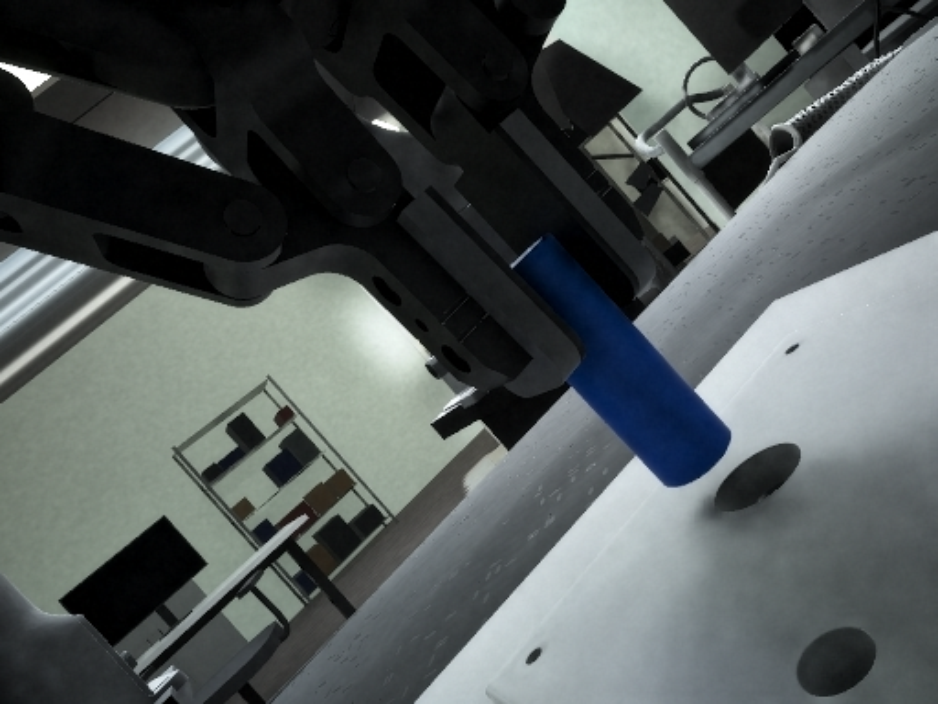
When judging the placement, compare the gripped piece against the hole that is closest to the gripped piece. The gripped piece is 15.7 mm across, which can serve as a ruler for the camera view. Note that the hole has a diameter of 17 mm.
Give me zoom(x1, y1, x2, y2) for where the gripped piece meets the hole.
zoom(520, 230, 910, 620)
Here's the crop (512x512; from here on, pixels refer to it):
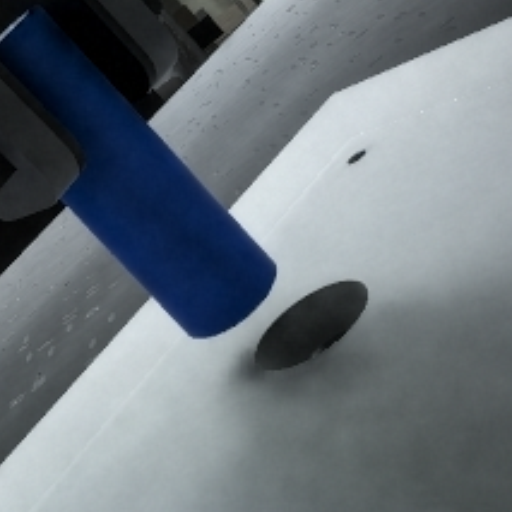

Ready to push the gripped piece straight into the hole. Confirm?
No. Tilt the gripped piece's back end 4.2 degrees farther from the camera, pivoting on its lower end. Move the gripped piece 5.7 mm right and 5.8 mm closer to the camera. Then guide it straight in.

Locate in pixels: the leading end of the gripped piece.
(231, 299)

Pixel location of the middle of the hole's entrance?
(309, 323)

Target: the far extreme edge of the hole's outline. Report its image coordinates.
(291, 305)

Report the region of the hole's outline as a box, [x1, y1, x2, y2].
[255, 280, 366, 369]

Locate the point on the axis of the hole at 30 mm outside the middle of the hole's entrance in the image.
(161, 154)

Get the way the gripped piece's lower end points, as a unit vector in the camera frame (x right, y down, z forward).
[0.69, 0.72, 0.09]

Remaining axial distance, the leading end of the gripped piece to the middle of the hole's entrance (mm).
6.8 mm

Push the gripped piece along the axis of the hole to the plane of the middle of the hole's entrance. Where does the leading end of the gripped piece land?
(263, 336)
